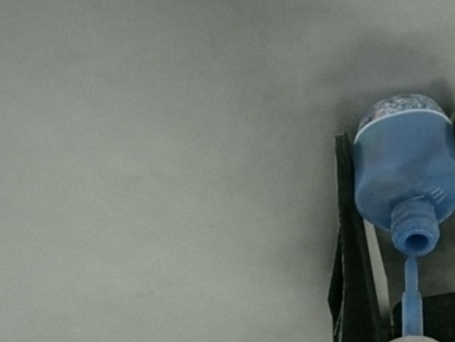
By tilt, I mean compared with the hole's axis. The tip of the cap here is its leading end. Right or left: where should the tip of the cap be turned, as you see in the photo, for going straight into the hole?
left
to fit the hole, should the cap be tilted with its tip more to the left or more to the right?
left
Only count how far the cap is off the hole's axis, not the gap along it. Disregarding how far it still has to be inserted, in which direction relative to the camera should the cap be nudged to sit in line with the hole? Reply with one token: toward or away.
toward
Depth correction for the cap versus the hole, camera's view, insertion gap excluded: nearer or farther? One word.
nearer
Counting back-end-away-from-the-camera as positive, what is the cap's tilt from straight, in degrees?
-4.7 degrees
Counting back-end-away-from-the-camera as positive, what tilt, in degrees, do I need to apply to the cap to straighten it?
4.7 degrees
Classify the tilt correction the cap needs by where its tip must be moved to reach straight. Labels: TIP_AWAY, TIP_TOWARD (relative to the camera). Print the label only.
TIP_TOWARD
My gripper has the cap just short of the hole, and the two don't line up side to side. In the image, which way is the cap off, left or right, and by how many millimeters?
Left, 2 mm
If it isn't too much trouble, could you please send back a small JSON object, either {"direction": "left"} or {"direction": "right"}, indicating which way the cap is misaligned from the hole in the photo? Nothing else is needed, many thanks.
{"direction": "left"}
